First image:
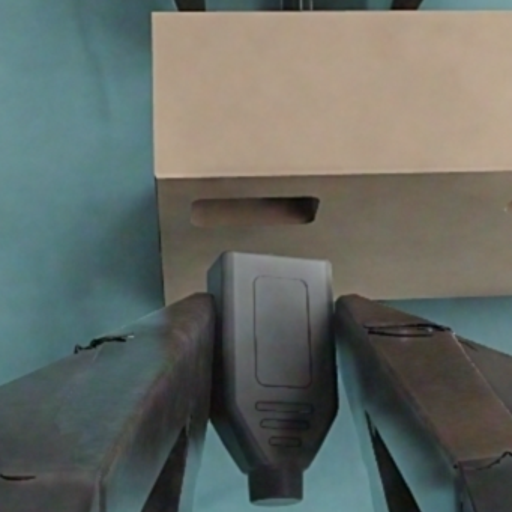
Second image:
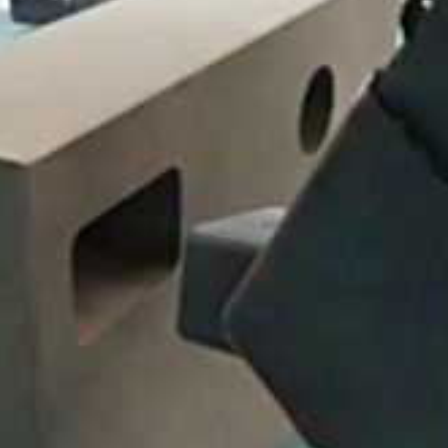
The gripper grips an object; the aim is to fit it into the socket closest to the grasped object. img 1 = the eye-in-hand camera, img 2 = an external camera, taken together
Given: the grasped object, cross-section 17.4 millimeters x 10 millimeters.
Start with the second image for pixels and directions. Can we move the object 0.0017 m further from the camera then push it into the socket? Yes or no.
No. That move goes the wrong way. Swing the object's tail end 2° further from the camera, pivoting on its leading end. Twist it 15° anticlockwise, as seen from its tail end. Move the object 0.0017 m nearer to the camera. Then push it straight in.
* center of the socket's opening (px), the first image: [254, 212]
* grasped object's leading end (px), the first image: [268, 263]
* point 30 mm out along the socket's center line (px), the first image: [264, 408]
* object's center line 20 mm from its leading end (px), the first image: [272, 394]
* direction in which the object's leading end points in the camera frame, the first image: [-0.05, -0.91, 0.42]
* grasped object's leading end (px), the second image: [223, 268]
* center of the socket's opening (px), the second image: [131, 252]
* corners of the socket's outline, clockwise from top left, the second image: [69, 235], [180, 160], [181, 265], [76, 353]
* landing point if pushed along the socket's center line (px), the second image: [140, 248]
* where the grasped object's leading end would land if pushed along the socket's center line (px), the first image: [265, 212]
